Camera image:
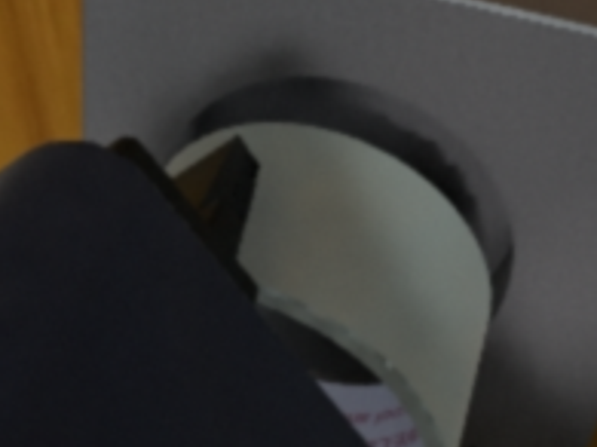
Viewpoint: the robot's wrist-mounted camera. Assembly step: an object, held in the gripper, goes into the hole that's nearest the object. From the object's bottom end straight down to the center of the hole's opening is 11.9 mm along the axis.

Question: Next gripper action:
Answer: Swing the object's tail end 5° nearer to the camera, pivoting on its leading end. Then push it straight in.
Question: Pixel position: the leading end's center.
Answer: [311, 272]
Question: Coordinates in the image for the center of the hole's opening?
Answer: [327, 241]
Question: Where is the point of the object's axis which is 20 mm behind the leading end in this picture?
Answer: [283, 332]
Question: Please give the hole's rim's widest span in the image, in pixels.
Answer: 366 px
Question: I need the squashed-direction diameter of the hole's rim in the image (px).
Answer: 286 px
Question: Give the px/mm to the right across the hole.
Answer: 4.1
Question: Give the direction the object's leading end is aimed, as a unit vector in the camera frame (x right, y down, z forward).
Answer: [0.32, -0.59, 0.74]
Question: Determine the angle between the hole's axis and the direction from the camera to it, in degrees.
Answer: 39°
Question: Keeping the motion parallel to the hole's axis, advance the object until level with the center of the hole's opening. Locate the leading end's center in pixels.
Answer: [324, 242]
